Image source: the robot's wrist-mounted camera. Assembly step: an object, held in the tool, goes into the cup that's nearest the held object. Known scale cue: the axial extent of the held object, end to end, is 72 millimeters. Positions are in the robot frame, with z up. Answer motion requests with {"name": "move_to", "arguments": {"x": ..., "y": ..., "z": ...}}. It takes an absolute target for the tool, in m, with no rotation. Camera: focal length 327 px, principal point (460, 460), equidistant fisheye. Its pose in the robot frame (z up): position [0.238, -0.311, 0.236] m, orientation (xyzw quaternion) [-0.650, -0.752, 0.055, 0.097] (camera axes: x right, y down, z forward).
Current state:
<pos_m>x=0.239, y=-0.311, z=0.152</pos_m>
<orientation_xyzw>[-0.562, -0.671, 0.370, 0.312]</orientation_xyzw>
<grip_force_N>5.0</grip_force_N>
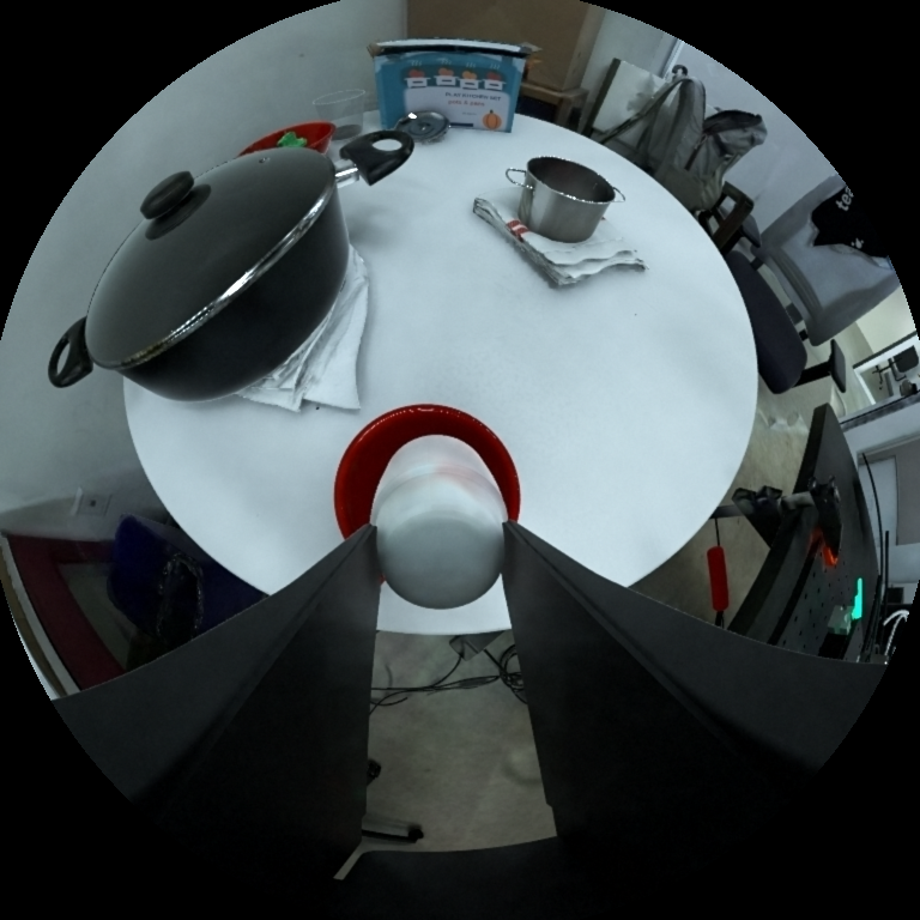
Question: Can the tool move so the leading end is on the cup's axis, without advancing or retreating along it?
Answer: {"name": "move_to", "arguments": {"x": 0.241, "y": -0.315, "z": 0.152}}

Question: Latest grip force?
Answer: 5.0 N
